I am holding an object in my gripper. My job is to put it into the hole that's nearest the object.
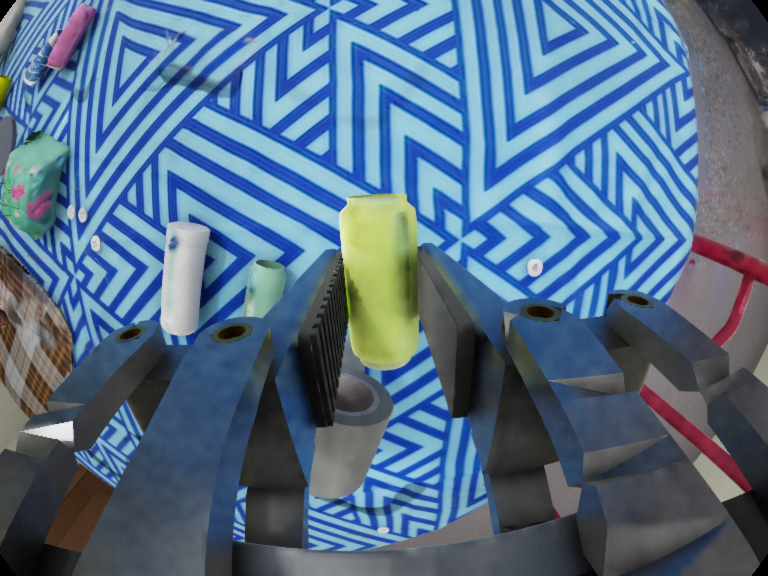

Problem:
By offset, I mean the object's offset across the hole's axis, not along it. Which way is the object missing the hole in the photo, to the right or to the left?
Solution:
It's missing it to the right.
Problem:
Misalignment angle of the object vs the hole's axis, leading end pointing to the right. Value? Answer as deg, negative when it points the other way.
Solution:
+19.0
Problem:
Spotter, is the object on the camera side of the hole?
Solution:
Yes
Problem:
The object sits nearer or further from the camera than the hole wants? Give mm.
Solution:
Nearer, 1.9 mm.
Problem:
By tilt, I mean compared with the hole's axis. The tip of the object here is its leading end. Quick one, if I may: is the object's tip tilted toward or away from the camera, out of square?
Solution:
Away
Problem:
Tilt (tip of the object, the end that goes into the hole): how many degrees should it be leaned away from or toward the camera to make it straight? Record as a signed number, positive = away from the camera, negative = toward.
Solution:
-7.0°
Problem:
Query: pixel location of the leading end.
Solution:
[385, 356]
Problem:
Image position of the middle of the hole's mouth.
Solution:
[344, 391]
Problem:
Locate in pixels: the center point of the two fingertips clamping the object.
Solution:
[380, 277]
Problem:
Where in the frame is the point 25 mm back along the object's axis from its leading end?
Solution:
[381, 291]
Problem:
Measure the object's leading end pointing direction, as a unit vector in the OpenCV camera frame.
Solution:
[0.05, 0.94, 0.33]
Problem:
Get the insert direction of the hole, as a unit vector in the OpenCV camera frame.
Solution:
[-0.29, 0.93, 0.24]
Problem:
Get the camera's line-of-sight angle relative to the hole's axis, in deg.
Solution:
56.2
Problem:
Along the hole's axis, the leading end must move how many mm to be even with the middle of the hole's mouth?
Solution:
21.5 mm
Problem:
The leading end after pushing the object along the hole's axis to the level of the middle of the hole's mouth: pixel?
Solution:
[369, 402]
